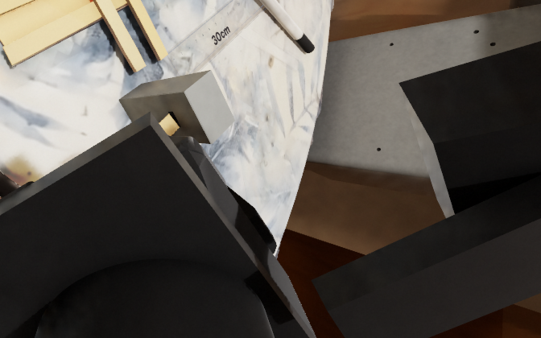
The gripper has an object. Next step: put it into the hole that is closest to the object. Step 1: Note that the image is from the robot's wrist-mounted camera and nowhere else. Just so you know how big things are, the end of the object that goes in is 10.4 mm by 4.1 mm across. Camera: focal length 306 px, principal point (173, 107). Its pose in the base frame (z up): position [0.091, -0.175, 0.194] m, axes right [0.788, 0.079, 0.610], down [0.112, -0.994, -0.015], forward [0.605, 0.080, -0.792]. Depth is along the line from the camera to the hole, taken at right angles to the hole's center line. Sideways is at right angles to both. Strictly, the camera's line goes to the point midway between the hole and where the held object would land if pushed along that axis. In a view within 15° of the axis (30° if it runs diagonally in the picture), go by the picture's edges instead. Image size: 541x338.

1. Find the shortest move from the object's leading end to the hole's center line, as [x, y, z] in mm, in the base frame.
[-0.2, 0.2, -0.3]
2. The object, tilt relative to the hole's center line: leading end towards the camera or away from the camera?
towards
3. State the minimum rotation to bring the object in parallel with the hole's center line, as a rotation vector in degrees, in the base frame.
[-4, 4, -6]
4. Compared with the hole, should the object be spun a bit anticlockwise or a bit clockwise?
clockwise
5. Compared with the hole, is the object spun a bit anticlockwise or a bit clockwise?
anticlockwise
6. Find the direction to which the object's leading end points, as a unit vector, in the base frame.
[0.69, 0.71, 0.10]
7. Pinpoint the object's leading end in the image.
(174, 120)
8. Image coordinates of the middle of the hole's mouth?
(174, 119)
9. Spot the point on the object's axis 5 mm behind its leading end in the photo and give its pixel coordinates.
(168, 126)
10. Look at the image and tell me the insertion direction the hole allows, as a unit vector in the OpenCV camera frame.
[0.66, -0.54, 0.52]
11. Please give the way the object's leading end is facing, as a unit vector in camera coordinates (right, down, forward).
[0.67, -0.63, 0.40]
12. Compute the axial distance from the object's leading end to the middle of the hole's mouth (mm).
0.8 mm
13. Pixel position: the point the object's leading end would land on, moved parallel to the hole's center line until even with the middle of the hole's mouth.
(175, 119)
